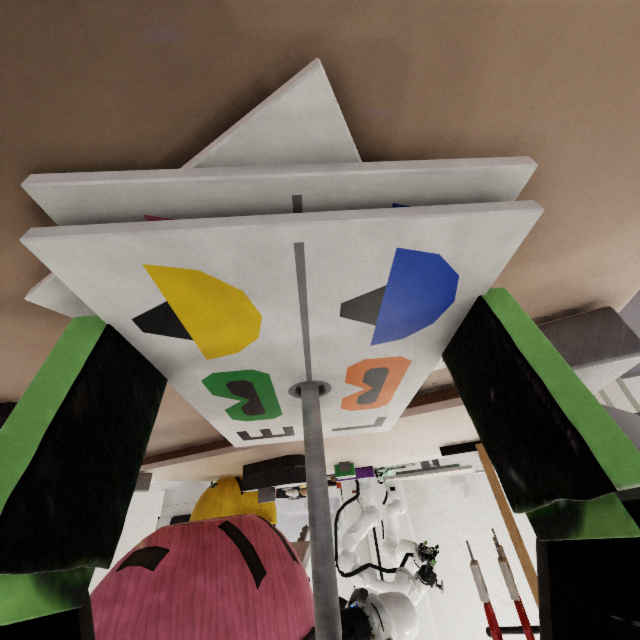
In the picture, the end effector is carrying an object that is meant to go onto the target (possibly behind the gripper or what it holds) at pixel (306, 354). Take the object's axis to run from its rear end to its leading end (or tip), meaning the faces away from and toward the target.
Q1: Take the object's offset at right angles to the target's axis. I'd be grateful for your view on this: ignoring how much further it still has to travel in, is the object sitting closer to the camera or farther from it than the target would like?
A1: farther
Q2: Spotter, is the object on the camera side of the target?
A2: No
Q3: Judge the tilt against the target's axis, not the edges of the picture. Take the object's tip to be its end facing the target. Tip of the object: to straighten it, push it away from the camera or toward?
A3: Toward
